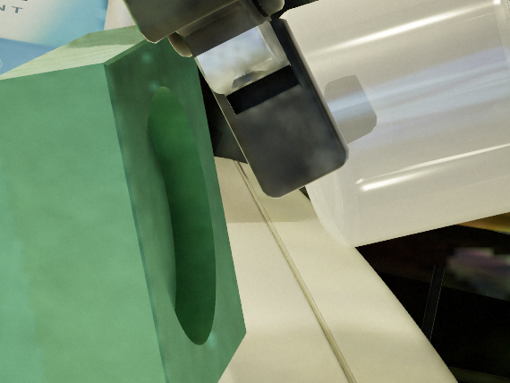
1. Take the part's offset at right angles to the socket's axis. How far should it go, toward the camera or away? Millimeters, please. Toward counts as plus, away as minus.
-5.3 mm
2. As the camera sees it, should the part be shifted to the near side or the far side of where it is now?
the far side
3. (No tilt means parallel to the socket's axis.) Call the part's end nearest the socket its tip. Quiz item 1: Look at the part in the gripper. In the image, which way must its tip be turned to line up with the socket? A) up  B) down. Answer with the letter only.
A
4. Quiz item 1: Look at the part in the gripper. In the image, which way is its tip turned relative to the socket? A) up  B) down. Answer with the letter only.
B
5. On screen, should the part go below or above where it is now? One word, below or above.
below
